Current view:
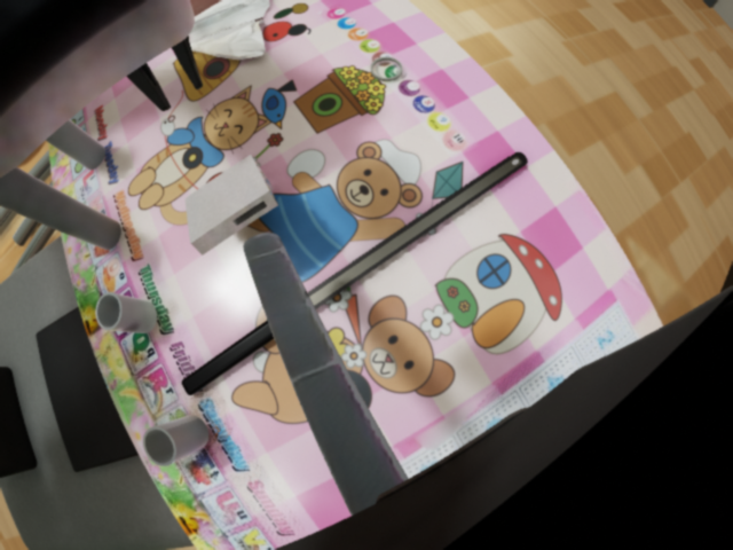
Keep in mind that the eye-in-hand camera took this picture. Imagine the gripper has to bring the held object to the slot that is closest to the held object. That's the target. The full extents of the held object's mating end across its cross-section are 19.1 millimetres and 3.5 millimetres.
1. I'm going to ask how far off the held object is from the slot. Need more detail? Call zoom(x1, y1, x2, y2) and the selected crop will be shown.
zoom(180, 180, 380, 380)
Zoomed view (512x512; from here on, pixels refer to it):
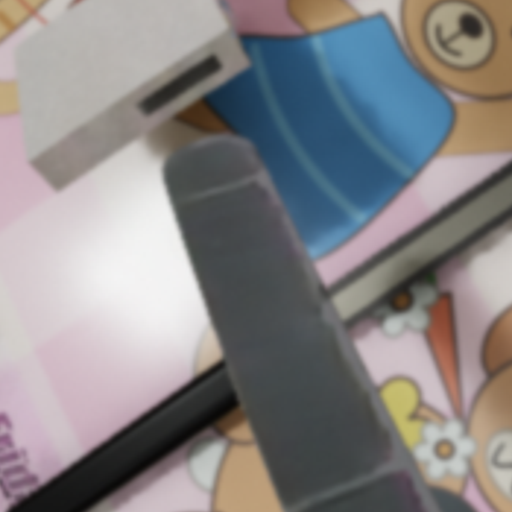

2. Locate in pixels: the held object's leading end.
[202, 144]

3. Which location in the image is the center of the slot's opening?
[179, 85]

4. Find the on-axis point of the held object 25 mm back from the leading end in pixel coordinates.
[233, 222]

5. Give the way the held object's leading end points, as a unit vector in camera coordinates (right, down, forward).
[-0.44, -0.62, 0.65]

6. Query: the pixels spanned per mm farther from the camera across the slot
4.0

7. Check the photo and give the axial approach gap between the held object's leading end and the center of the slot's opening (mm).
19.0

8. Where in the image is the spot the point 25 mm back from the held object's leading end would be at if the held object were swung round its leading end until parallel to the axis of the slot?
[234, 223]

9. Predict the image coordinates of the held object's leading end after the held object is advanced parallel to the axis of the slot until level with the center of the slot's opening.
[182, 95]

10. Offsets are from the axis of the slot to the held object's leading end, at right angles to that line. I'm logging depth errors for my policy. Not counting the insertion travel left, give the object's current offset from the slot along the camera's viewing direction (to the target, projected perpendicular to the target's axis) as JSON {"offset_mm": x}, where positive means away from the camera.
{"offset_mm": 2.6}

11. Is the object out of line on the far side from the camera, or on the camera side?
On the far side from the camera, 2.6 mm.

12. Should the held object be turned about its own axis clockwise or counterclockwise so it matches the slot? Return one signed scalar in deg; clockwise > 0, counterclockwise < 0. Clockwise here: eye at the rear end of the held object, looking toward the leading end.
-20

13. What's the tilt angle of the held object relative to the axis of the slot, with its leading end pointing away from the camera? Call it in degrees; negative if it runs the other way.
1

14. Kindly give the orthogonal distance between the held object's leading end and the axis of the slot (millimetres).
2.6
